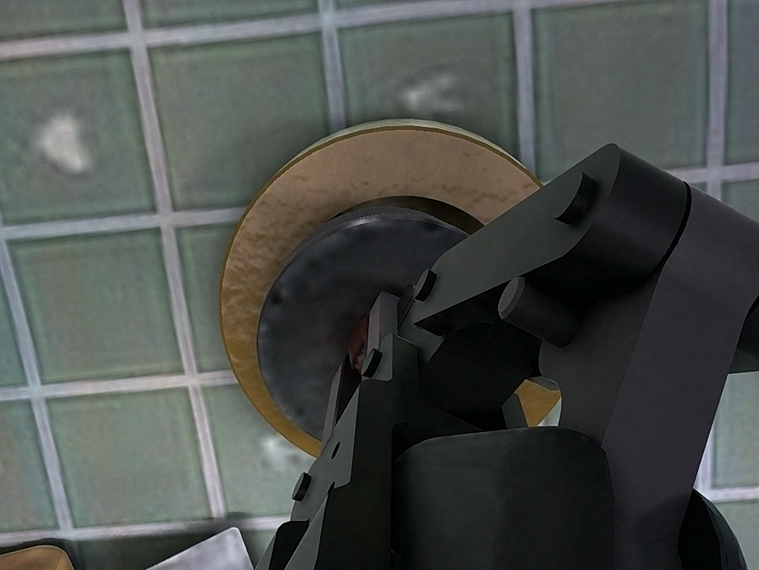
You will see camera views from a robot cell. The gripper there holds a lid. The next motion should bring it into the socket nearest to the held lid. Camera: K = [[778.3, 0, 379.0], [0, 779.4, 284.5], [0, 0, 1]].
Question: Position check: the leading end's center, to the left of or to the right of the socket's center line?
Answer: Left
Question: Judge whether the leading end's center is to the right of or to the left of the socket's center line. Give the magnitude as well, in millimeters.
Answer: 5.4 mm left
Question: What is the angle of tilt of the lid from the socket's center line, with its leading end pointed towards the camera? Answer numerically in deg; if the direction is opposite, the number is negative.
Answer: 7
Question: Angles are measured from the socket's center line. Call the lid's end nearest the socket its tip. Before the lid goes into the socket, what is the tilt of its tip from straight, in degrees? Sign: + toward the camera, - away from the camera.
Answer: +7°
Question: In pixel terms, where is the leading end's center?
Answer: (381, 312)
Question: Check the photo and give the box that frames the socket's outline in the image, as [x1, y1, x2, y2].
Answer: [283, 196, 523, 424]
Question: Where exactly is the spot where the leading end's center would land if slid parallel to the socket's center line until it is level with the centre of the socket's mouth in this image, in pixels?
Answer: (382, 304)
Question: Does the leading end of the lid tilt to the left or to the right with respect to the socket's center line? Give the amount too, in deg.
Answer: 9° left
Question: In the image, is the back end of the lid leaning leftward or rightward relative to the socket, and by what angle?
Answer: Rightward, 9°
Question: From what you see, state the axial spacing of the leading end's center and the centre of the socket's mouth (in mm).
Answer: 6.6
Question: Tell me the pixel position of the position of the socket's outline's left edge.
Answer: (282, 311)
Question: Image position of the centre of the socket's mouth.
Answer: (402, 315)
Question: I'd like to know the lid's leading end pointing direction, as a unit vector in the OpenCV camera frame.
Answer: [-0.13, -0.40, 0.91]
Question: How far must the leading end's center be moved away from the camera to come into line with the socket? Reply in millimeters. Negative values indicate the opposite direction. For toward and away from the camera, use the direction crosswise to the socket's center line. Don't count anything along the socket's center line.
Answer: 2.7
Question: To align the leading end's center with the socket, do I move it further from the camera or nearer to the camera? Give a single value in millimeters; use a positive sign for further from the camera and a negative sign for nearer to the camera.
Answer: 2.7
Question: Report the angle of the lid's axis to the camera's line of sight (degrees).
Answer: 27
